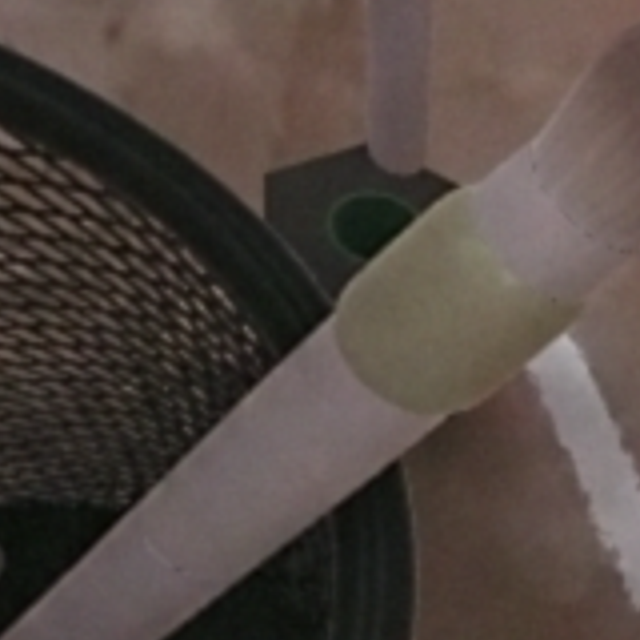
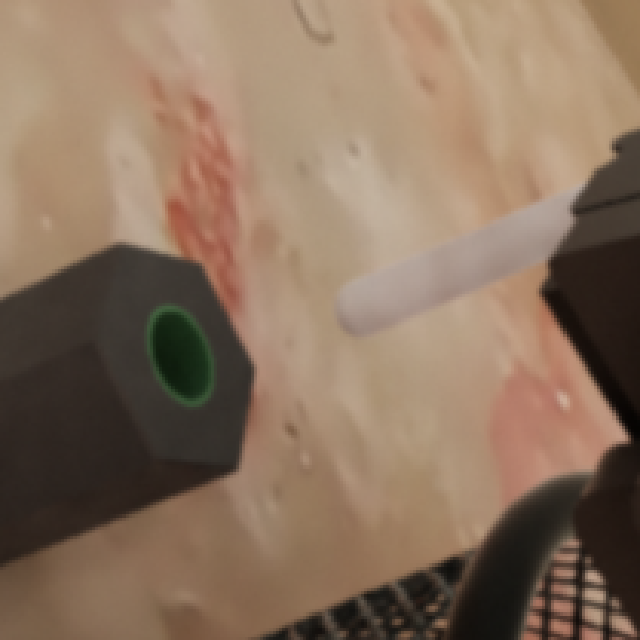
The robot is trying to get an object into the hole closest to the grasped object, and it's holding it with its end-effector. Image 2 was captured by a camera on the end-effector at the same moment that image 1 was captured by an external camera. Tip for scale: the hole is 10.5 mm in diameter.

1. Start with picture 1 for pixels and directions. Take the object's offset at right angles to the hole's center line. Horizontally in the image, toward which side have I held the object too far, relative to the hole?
The right.

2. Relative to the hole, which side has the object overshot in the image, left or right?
Right

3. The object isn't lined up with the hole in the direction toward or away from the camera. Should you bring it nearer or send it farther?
Farther

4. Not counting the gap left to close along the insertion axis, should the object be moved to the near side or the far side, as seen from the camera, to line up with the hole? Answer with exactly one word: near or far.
far
